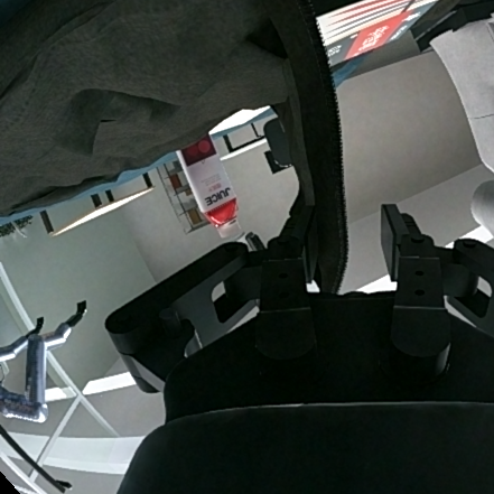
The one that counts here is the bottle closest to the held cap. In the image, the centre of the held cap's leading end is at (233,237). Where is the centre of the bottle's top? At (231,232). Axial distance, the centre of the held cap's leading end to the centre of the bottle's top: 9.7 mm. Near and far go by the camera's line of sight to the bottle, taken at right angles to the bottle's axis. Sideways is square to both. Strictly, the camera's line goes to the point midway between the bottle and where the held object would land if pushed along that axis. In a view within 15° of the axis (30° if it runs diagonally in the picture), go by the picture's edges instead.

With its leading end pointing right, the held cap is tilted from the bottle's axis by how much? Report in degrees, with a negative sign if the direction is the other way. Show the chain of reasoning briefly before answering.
Leading end at (233,237)
10 mm back along its center line: (237,242)
If it were straight, that would be at (236,243)
The difference has a component of 0.7 px right
At about 0.6 px/mm, that's 0.7 / 0.6 = 1.2 mm
Its back end leans asin(1.2 / 10) = 7° that way, so its leading end points left
=> -7
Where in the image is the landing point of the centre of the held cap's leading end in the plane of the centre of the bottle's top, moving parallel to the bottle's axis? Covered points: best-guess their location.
(231,232)
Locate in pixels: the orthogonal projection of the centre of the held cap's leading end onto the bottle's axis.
(233,238)
